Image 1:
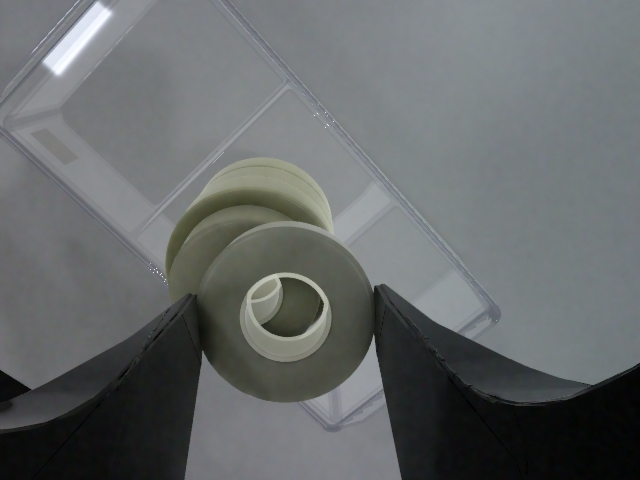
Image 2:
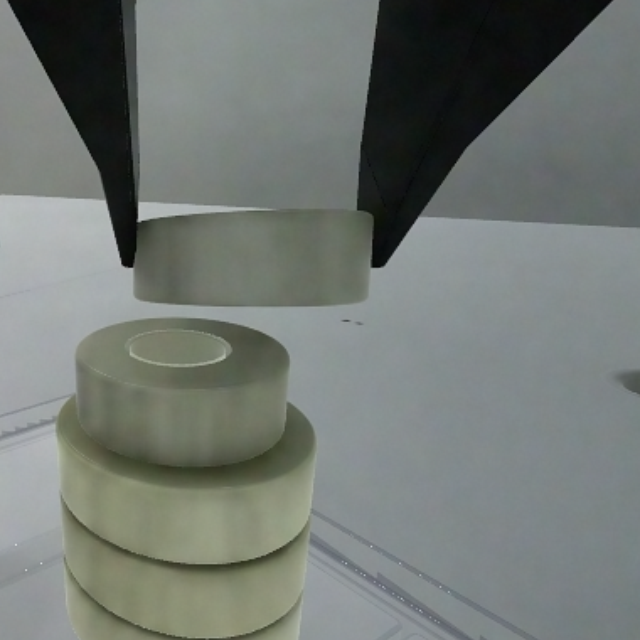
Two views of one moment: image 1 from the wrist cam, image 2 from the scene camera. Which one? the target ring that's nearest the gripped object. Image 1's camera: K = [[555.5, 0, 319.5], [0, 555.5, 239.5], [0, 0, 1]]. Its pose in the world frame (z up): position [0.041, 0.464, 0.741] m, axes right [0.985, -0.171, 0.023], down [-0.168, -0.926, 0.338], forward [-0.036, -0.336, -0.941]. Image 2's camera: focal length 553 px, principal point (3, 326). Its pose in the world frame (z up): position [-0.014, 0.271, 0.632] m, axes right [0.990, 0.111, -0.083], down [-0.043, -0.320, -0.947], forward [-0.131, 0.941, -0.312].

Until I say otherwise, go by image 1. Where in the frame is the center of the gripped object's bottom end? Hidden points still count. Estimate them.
(287, 301)

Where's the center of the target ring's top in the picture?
(244, 293)

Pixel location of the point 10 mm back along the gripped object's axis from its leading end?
(286, 310)

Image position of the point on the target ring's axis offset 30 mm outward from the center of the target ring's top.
(232, 343)

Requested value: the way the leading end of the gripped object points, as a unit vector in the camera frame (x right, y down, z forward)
[-0.03, -0.13, 0.99]

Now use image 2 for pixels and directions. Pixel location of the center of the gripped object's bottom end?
(241, 300)

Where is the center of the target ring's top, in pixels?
(176, 346)

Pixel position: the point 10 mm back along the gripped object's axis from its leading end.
(243, 255)

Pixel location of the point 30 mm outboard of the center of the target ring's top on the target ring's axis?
(178, 216)

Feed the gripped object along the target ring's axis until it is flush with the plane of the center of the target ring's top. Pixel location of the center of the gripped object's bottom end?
(239, 344)

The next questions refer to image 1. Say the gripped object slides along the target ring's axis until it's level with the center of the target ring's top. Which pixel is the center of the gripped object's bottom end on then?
(288, 286)

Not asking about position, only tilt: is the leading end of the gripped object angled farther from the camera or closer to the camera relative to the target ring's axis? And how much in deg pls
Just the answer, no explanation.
12° farther

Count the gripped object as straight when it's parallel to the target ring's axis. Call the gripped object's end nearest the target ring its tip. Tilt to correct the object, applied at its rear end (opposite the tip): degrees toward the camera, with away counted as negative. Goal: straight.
-12°

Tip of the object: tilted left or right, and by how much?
Right by 2°

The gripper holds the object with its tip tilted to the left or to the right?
The tip is tilted to the right.

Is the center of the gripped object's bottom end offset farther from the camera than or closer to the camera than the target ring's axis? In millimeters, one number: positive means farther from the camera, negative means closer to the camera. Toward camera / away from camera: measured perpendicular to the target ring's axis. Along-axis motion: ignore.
-4.7

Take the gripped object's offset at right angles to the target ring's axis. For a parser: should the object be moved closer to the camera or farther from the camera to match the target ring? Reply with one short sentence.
It should be moved farther from the camera.

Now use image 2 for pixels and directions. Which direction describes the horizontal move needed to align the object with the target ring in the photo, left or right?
Left

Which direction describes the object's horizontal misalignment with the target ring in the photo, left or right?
Right
